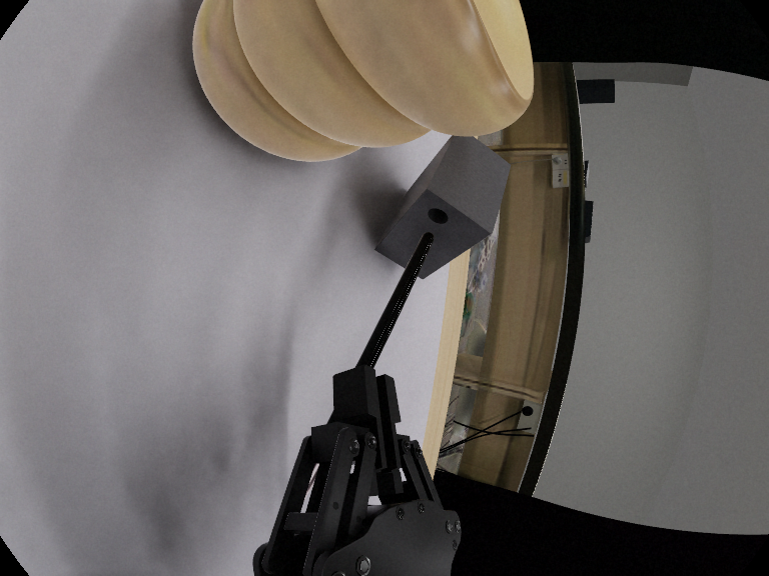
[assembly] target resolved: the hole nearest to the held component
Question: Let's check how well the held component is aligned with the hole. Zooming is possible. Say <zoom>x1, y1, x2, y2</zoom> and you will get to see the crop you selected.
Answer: <zoom>370, 180, 480, 290</zoom>
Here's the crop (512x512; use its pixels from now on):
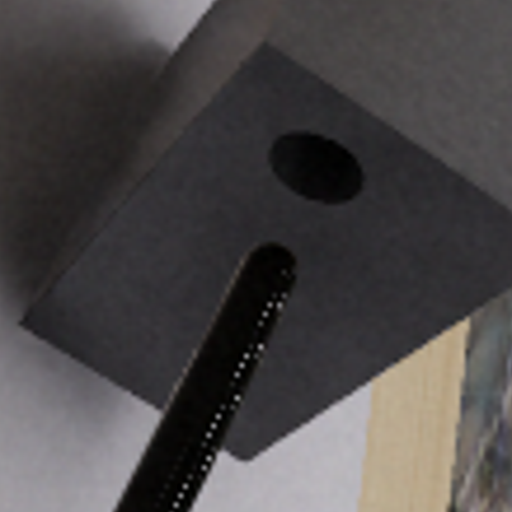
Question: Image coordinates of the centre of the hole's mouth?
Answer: (316, 168)
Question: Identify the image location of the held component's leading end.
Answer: (280, 247)
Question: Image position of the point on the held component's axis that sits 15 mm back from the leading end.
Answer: (220, 373)
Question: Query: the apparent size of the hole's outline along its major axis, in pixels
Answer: 100
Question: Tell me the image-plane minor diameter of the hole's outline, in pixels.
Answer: 63
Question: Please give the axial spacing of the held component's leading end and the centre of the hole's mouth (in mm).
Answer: 5.9
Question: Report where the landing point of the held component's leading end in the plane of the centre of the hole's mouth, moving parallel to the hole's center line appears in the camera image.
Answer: (300, 204)
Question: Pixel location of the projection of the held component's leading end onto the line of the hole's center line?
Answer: (296, 211)
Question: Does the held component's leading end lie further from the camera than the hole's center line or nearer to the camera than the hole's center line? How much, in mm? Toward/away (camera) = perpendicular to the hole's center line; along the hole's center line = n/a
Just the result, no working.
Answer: 6.3 mm further
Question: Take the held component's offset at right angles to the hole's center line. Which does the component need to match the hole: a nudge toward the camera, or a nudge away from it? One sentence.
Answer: It needs a nudge toward the camera.
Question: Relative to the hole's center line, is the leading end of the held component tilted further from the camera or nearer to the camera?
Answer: nearer
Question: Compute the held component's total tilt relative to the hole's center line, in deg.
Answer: 8
